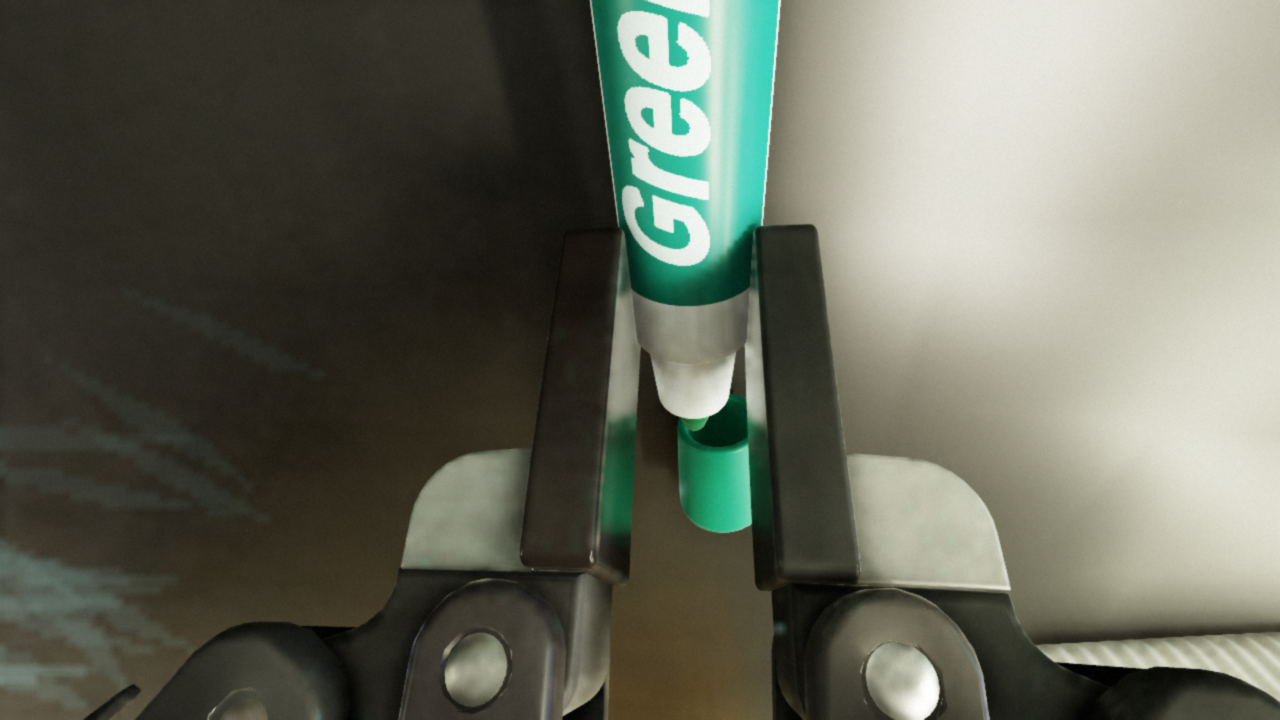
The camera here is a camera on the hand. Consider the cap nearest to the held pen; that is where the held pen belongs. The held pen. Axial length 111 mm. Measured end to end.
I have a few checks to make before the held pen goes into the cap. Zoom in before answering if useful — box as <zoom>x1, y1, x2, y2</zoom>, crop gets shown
<zoom>470, 130, 880, 540</zoom>
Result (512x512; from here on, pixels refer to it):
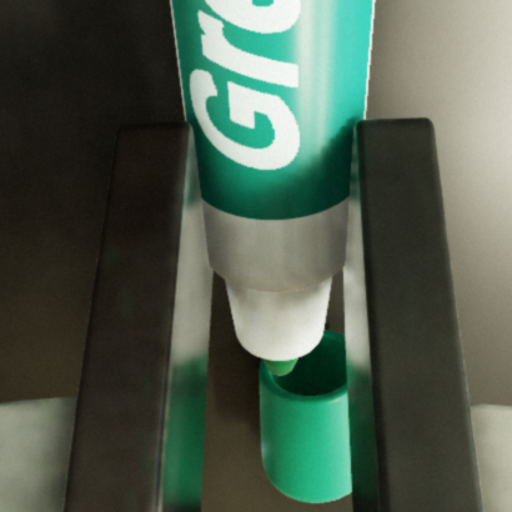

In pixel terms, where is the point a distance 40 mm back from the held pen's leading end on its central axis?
(273, 85)

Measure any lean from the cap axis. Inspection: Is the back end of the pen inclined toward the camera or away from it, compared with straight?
The back end is inclined 4° toward the camera.

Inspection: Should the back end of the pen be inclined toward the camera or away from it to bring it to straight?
The back end should be inclined 4° away from the camera.

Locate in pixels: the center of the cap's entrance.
(312, 364)

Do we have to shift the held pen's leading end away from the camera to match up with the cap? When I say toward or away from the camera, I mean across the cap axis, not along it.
Yes

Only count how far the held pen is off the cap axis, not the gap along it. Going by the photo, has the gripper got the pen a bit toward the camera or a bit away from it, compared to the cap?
A bit toward the camera, 8.4 mm.

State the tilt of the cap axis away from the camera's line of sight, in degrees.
46°

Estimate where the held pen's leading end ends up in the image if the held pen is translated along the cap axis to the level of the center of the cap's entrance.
(287, 409)

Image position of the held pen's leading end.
(280, 367)

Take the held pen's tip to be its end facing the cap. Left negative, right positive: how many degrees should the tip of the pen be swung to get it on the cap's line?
5°

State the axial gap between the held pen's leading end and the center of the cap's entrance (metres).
0.0084 m

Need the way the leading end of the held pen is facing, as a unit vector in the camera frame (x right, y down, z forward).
[0.08, 0.75, 0.66]

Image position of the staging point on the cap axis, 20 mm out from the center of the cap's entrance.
(298, 256)

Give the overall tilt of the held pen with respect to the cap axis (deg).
7°
